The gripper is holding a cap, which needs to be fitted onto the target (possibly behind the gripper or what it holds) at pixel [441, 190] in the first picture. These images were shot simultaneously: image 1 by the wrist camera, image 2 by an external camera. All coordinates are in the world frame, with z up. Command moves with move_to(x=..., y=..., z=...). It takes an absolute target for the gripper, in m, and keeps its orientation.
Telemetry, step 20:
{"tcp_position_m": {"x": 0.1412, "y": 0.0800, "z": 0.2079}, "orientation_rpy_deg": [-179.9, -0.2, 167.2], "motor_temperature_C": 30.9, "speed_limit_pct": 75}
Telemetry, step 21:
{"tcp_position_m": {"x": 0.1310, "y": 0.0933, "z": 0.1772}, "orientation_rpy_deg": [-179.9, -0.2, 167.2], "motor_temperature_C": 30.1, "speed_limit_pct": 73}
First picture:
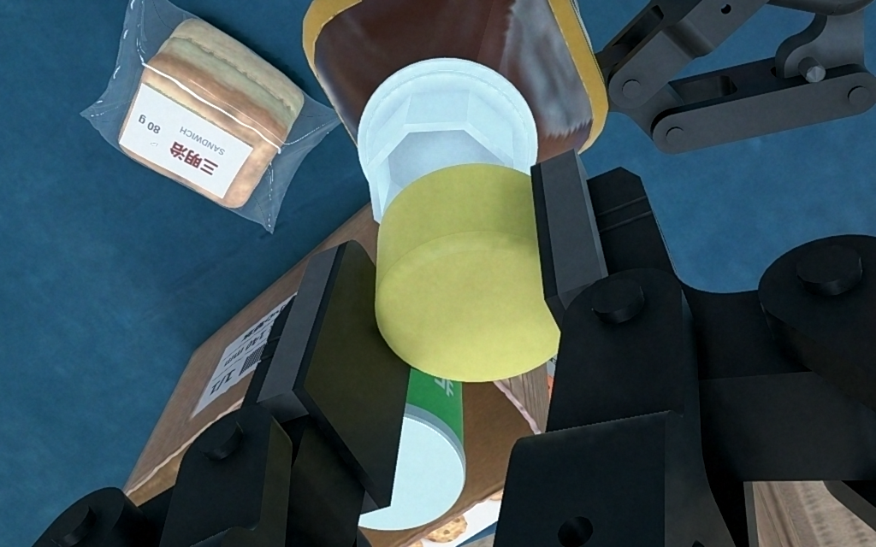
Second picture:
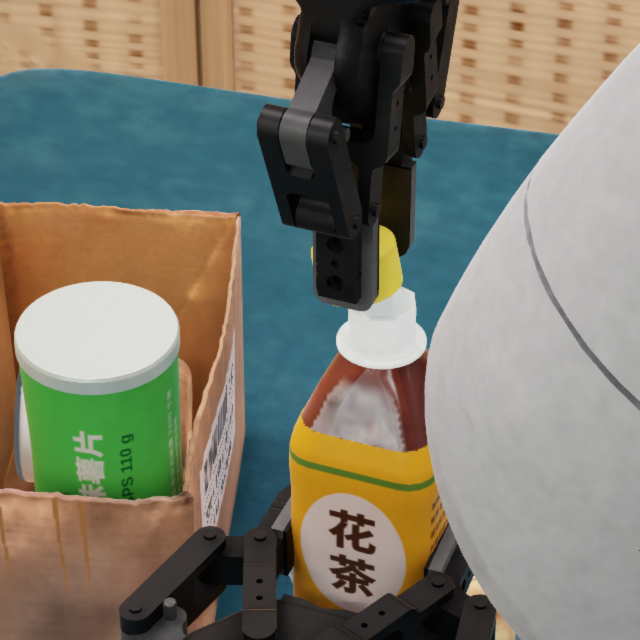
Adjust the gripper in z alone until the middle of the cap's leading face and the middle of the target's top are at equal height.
move_to(x=0.1310, y=0.0933, z=0.1702)
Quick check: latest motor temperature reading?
30.1 C
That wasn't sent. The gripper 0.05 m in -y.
move_to(x=0.1310, y=0.0433, z=0.1772)
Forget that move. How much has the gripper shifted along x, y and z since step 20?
{"x": -0.0102, "y": 0.0133, "z": -0.0307}
